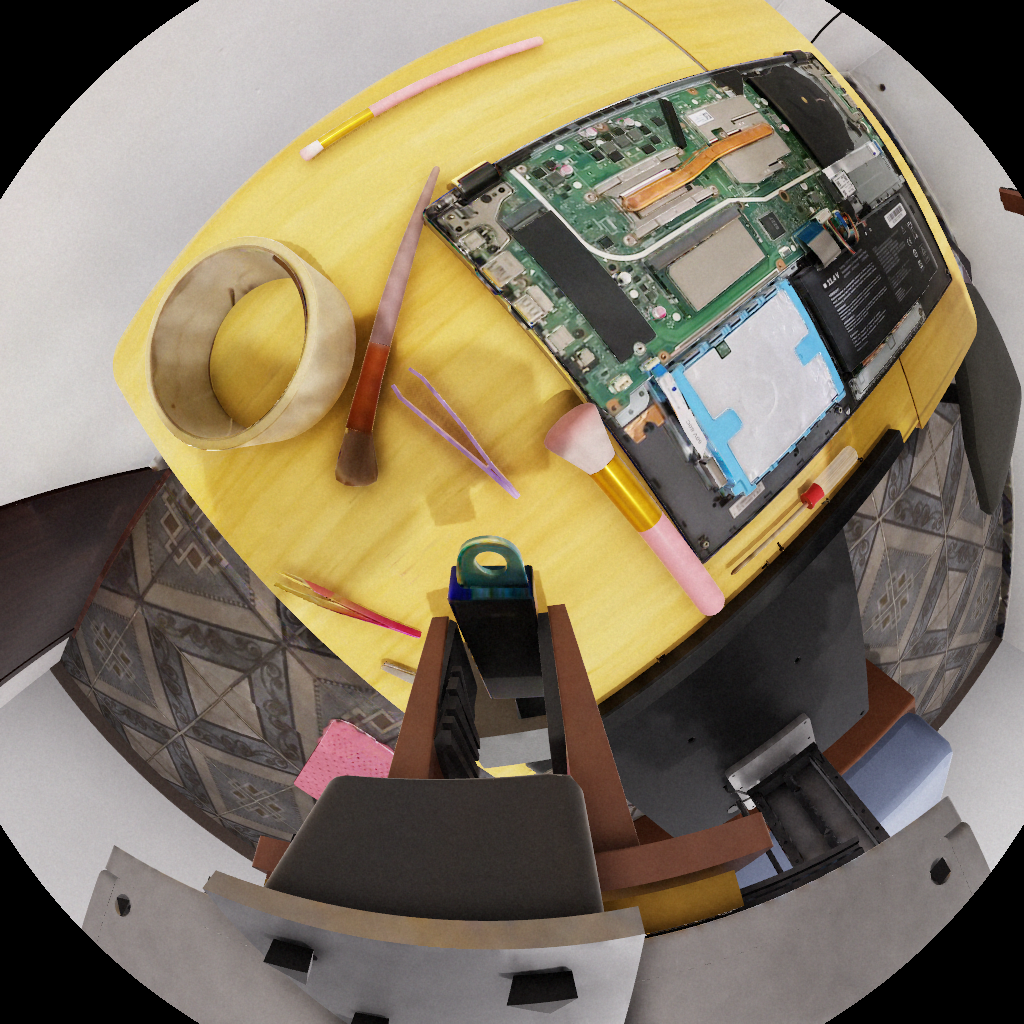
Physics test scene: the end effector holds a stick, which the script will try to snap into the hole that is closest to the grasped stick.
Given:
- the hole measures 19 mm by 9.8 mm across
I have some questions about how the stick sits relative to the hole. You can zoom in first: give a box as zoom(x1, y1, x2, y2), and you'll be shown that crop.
zoom(330, 450, 670, 790)
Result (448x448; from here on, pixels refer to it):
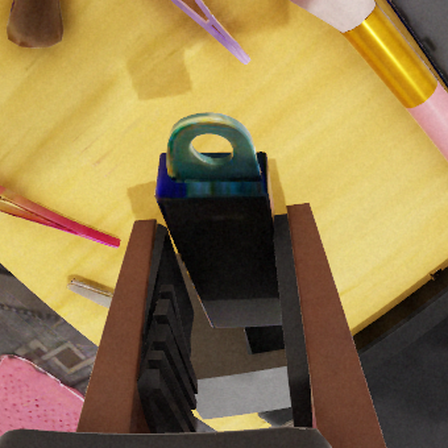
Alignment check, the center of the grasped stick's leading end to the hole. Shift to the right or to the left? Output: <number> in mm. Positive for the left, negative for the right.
-5.9
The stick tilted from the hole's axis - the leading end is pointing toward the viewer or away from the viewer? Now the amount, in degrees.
5 deg away
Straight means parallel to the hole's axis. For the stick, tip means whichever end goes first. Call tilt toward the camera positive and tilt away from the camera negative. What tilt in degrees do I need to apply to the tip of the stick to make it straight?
+5°
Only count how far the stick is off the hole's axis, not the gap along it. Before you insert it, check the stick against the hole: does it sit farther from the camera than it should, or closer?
Closer
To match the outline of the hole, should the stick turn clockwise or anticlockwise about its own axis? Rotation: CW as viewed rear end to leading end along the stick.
Anticlockwise
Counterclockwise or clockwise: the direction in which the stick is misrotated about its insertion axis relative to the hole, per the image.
clockwise
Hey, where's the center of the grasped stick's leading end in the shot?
(249, 310)
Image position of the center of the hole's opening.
(277, 335)
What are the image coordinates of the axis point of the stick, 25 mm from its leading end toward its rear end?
(236, 260)
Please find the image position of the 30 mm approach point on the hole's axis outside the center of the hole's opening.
(267, 283)
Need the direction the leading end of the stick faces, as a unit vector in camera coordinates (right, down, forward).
[0.11, 0.75, 0.65]
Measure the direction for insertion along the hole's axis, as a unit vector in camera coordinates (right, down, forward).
[0.14, 0.79, 0.59]
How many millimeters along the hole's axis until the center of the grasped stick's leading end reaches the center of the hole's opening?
30.1 mm
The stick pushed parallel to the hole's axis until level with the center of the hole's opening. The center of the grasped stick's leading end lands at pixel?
(262, 359)
